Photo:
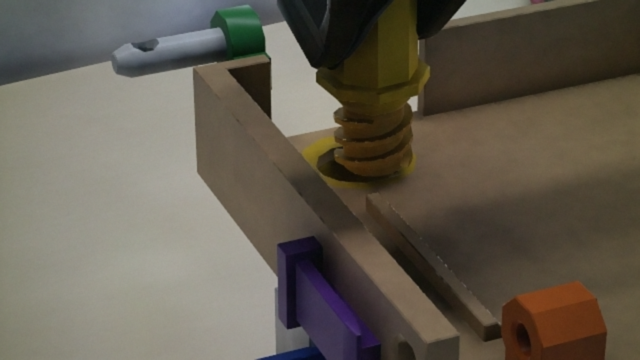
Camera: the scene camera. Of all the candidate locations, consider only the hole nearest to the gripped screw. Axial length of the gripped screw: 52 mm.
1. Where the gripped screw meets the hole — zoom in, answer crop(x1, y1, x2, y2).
crop(210, 0, 490, 280)
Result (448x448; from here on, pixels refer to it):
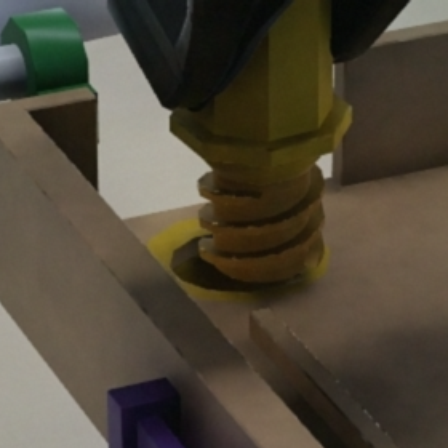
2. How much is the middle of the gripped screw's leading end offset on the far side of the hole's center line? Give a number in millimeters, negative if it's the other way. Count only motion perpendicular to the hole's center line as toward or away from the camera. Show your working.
Lower end at (261, 260), hole at (236, 256)
Gap along the axis ≈ 2.3 mm
Pushed straight in, it lands at (261, 273)
Its miss has a component of 17.0 px nearer to the camera
Scale that way ≈ 3.27 px/mm
Offset = 17.0 / 3.27 = 5.2 mm
Final answer: -5.2
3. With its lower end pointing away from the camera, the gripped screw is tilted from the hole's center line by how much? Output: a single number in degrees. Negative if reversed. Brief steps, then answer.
If it were straight, the gripped screw would be seen about 62° from end-on
It's seen about 62° from end-on
Its top leans 62 - 62 = 0°
Final answer: 0
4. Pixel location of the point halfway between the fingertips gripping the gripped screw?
(233, 20)
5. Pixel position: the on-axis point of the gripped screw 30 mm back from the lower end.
(260, 72)
